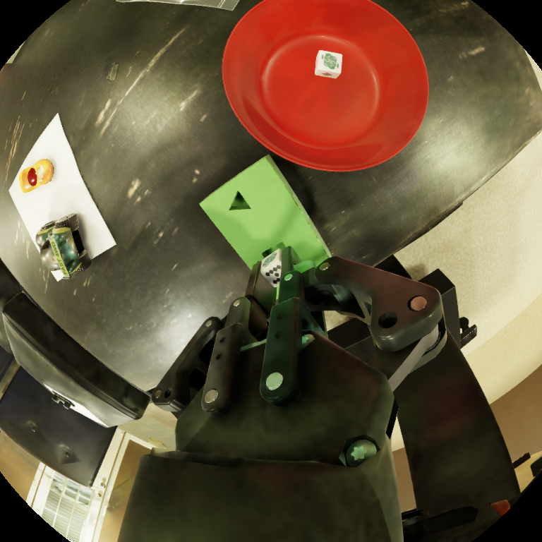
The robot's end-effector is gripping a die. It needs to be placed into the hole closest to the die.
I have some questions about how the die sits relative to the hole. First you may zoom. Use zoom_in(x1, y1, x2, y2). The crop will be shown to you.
zoom_in(220, 190, 320, 290)
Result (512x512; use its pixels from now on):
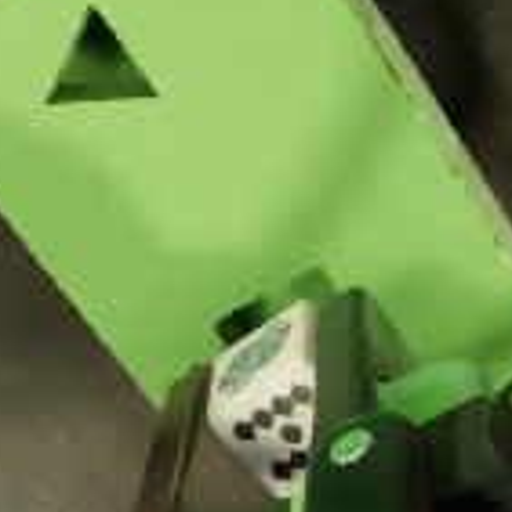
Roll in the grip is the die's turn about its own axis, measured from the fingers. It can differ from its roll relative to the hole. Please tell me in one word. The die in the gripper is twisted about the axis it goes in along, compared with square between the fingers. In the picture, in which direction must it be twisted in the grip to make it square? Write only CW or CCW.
CW
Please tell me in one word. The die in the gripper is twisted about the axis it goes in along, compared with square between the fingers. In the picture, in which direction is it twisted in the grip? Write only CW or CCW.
CCW
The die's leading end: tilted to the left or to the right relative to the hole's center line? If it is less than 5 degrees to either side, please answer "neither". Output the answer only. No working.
neither
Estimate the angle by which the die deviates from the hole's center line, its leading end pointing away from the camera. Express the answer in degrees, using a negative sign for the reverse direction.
-1
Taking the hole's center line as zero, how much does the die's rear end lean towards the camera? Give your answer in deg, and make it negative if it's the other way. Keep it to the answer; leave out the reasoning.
-1
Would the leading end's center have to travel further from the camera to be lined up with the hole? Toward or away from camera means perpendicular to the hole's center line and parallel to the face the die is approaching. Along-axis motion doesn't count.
Yes
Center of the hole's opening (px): [298, 343]
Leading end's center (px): [295, 367]
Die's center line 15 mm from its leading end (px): [292, 428]
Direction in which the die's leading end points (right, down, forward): [0.05, -0.54, 0.84]
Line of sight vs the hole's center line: 29 degrees
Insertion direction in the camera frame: [0.05, -0.53, 0.84]
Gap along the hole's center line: 0.011 m
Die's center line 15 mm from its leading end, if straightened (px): [291, 427]
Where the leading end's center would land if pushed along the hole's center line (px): [297, 327]
